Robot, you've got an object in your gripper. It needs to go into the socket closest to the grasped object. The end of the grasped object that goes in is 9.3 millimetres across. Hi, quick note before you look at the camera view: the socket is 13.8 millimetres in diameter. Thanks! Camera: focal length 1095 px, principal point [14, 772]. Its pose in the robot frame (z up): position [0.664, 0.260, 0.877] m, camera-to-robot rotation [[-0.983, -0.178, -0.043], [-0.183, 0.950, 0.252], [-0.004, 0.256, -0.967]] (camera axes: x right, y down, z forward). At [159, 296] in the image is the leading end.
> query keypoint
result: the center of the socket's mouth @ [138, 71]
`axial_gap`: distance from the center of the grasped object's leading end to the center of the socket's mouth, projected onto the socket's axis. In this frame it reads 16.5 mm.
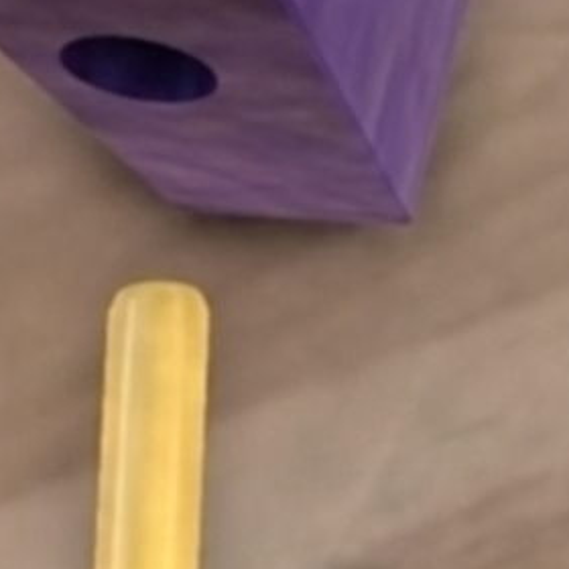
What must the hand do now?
Tilt the object's rear end 9 deg left and 9 deg away from the camera, pivoting on its leading end. Shift the object 6 mm left and 4 mm toward the camera. Then slide it straight in.

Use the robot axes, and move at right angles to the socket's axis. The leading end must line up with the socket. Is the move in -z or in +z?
+z

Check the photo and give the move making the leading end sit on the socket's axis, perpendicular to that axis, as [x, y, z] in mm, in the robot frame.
[5.9, 0.0, 3.2]

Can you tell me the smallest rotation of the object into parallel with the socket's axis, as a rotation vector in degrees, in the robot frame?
[-10, 0, -8]

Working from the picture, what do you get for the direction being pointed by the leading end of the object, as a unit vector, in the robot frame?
[0.14, -0.98, -0.17]

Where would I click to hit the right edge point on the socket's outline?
[218, 86]

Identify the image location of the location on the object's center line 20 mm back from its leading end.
[148, 517]

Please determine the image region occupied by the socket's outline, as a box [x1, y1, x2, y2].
[58, 35, 218, 103]

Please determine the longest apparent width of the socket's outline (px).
163 px

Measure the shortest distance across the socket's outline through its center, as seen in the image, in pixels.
62 px

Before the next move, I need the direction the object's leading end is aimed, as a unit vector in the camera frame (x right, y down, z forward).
[0.04, -1.00, -0.09]

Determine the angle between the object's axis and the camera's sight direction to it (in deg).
72 deg

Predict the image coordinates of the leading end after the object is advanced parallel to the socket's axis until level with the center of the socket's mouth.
[199, 98]

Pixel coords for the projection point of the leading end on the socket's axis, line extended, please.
[98, 277]
